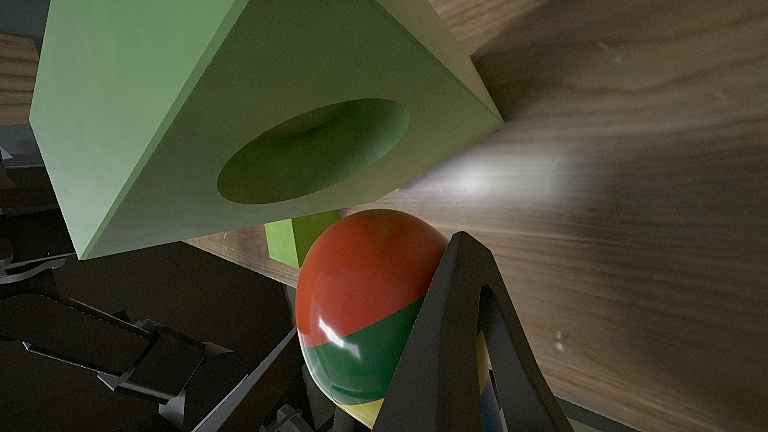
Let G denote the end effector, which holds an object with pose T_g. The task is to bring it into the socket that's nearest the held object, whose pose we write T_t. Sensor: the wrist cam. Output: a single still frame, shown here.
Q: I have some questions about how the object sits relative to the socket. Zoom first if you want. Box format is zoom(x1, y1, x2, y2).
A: zoom(140, 30, 540, 430)
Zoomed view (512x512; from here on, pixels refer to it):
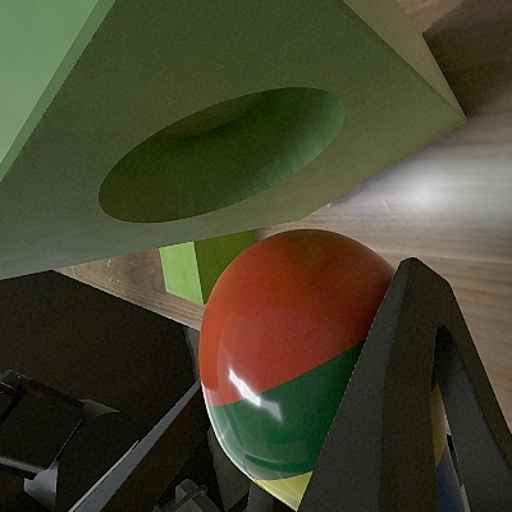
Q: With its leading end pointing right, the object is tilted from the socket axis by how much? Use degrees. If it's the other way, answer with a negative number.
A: -1
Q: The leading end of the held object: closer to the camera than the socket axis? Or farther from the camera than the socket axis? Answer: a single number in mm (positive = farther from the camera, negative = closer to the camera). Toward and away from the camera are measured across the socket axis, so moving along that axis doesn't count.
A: 6.9
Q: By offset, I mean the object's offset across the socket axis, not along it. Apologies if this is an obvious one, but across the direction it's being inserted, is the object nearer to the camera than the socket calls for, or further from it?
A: further
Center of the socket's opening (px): (234, 168)
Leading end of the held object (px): (264, 240)
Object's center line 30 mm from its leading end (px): (313, 342)
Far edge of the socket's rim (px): (247, 198)
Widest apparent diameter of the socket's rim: 263 px
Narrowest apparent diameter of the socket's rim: 99 px
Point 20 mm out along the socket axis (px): (266, 238)
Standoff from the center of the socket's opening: 19.0 mm
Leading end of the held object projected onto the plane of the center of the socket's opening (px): (235, 177)
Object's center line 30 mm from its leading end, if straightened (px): (312, 343)
